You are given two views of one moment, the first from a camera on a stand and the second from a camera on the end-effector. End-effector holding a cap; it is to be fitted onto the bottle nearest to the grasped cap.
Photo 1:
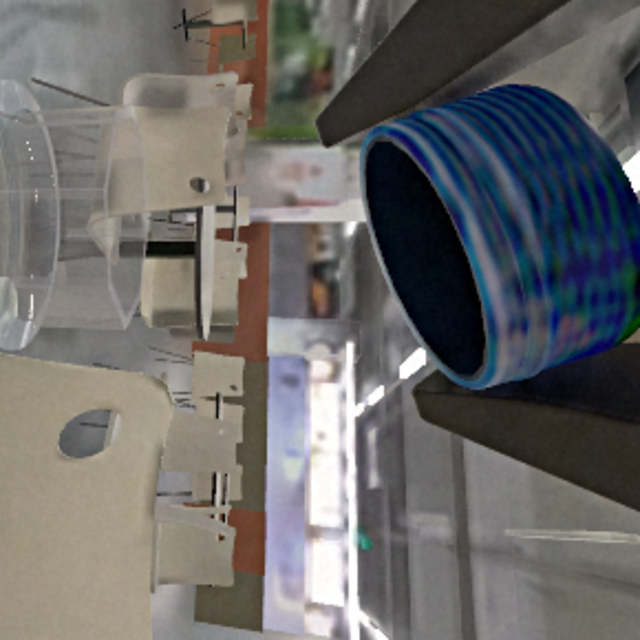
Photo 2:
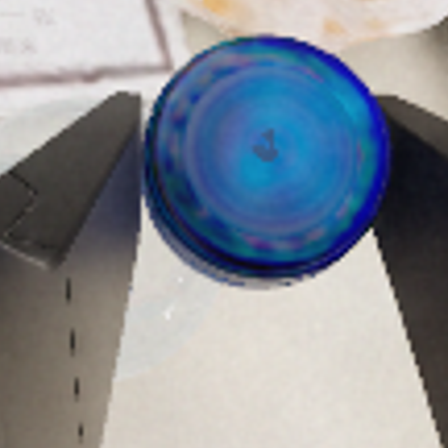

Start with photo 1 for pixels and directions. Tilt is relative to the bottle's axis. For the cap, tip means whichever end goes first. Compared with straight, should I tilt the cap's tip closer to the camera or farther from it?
Farther from the camera.
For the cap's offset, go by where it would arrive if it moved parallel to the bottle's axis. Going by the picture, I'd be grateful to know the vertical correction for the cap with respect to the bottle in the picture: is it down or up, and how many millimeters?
Up, 5 mm
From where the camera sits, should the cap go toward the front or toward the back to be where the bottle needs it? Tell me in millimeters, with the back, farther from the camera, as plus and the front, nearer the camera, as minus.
-7 mm
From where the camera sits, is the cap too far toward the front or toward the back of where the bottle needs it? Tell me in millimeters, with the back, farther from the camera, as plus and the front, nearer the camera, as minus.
+7 mm
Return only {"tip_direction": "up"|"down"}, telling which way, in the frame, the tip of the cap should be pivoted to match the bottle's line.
{"tip_direction": "up"}
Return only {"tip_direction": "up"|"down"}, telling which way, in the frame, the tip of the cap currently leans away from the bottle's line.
{"tip_direction": "down"}
